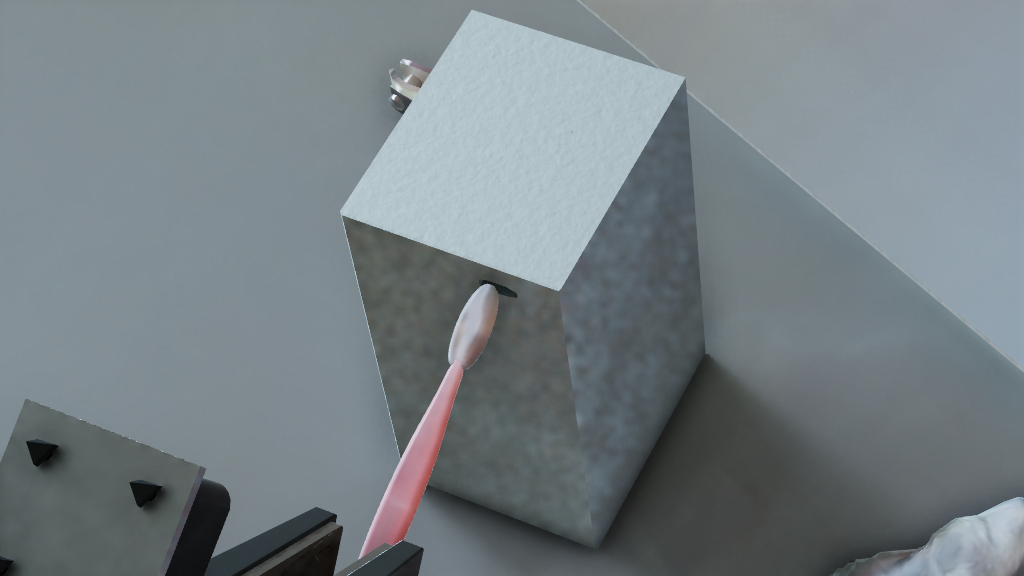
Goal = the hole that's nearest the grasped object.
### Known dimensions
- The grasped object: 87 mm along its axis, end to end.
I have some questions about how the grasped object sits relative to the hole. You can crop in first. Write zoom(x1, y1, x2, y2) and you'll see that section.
zoom(390, 250, 580, 440)
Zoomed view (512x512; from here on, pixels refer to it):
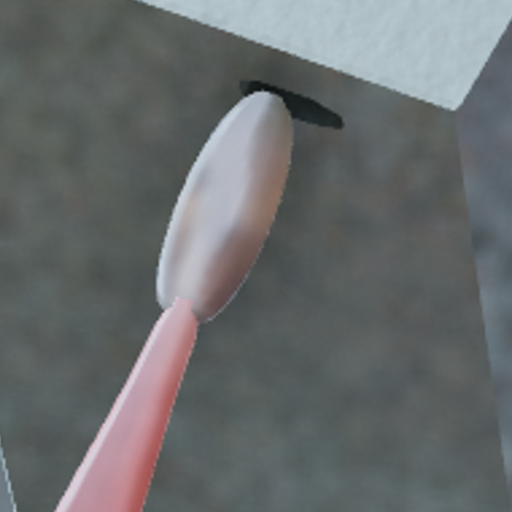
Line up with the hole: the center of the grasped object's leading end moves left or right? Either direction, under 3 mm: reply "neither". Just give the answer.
neither
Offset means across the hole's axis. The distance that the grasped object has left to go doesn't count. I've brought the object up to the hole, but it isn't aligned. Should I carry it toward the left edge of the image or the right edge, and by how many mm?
The right edge, 1.4 mm
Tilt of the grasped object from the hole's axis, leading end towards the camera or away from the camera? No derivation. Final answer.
towards
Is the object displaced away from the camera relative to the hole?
No
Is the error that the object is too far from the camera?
No
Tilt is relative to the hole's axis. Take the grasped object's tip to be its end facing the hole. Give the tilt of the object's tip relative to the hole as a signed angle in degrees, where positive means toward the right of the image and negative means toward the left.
-8°
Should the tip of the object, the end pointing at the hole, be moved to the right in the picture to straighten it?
Yes
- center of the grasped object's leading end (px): [270, 98]
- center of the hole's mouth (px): [291, 104]
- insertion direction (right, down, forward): [0.45, -0.75, 0.49]
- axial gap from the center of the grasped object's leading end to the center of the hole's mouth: 1.3 mm
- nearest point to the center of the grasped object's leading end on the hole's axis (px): [282, 119]
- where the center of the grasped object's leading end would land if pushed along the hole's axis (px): [279, 83]
